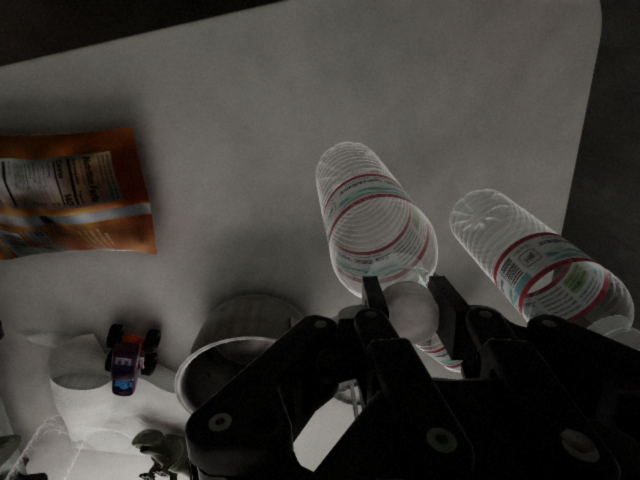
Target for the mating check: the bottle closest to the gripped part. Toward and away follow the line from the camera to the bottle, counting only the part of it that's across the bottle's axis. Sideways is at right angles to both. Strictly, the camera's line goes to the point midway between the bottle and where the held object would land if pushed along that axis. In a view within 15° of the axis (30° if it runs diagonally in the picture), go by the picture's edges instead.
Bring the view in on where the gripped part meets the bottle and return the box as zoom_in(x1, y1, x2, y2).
zoom_in(350, 240, 460, 350)
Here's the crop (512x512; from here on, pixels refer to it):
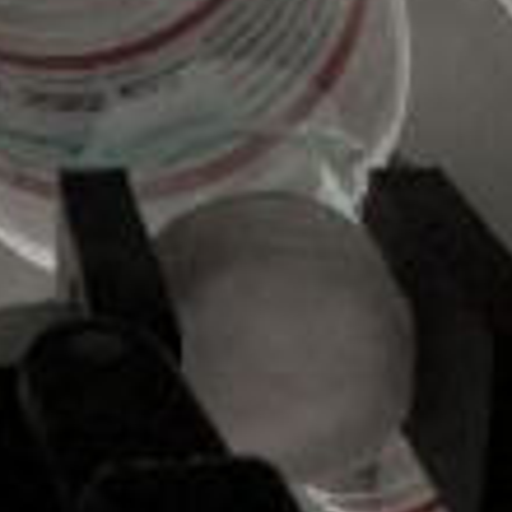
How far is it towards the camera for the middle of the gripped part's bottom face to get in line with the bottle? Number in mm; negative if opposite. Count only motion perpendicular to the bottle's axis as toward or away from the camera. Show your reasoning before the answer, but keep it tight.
Leading end at (256, 315), bottle at (234, 229)
Gap along the axis ≈ 12.7 mm
Pushed straight on, it lands at (220, 235)
Its miss has a component of 0.5 px away from the camera
Scale that way ≈ 7.02 px/mm
Offset = 0.5 / 7.02 = 0.1 mm
So: 0.1
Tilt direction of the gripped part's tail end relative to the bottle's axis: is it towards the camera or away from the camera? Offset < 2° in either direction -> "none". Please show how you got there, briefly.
If it were straight, the gripped part would be seen about 46° from end-on
It's seen about 31° from end-on
Its tail end leans 46 - 31 = 15° towards the camera, so its leading end points away from the camera
So: Towards
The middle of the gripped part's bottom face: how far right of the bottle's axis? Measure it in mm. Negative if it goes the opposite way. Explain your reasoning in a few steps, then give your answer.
Leading end at (256, 315), bottle at (234, 229)
Gap along the axis ≈ 12.7 mm
Pushed straight on, it lands at (220, 235)
Its miss has a component of 15.0 px left
Scale that way ≈ 9.4 px/mm
Offset = 15.0 / 9.4 = 1.6 mm
So: -1.6
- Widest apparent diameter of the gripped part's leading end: 277 px
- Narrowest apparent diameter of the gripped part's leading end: 240 px
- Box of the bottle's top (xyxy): [107, 121, 362, 328]
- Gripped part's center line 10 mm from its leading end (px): (277, 367)
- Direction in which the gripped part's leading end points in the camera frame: [0.04, -0.30, 0.95]
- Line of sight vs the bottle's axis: 43°
